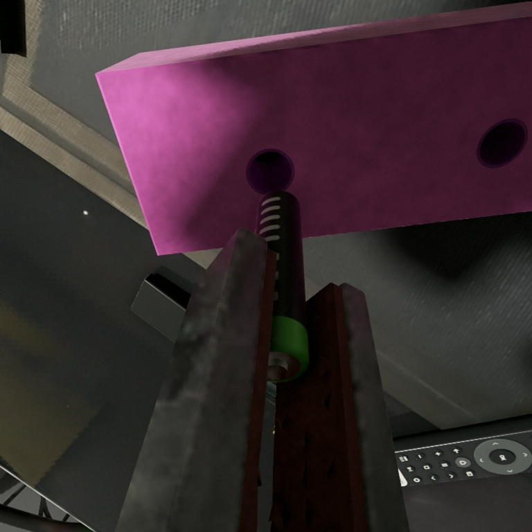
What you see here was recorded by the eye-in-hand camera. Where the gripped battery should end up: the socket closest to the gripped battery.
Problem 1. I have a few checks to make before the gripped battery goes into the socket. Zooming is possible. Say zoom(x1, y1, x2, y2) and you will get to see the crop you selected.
zoom(120, 60, 410, 350)
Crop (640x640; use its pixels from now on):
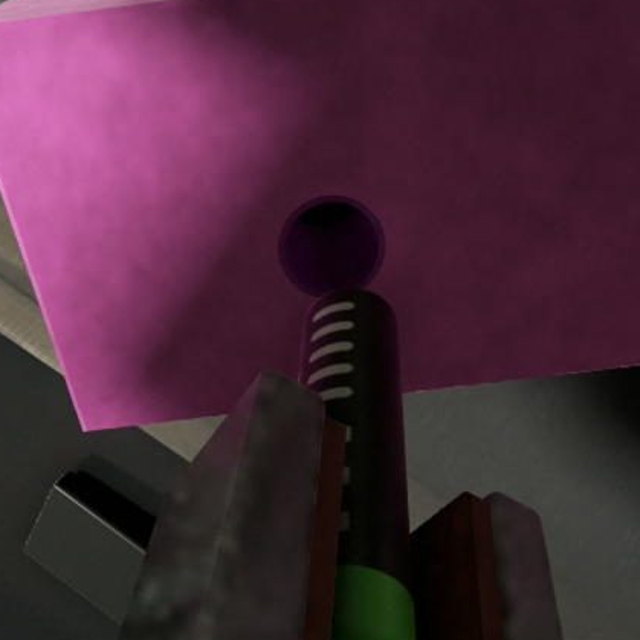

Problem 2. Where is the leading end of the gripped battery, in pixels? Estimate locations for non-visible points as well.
(350, 326)

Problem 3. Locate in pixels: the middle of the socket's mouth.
(331, 249)

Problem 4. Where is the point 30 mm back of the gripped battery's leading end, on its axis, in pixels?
(345, 532)

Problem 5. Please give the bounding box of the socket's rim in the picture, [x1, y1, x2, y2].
[284, 201, 379, 293]

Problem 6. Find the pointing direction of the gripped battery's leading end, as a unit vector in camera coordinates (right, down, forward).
[0.04, -0.67, 0.74]

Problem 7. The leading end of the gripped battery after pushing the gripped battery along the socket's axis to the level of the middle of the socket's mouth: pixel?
(334, 234)

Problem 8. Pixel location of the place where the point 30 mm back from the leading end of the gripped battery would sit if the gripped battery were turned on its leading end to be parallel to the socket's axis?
(381, 501)

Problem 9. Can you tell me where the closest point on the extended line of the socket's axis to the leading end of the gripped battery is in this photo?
(347, 343)

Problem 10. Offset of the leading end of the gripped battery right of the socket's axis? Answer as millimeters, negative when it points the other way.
1

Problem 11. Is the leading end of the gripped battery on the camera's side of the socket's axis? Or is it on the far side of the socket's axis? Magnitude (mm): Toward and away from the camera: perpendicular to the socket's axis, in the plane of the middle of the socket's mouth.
camera's side, 2 mm

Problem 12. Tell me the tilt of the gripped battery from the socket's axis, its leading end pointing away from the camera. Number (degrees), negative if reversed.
-6

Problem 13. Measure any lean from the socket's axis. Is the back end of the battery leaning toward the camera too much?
No

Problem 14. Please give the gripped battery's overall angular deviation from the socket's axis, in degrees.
8 degrees
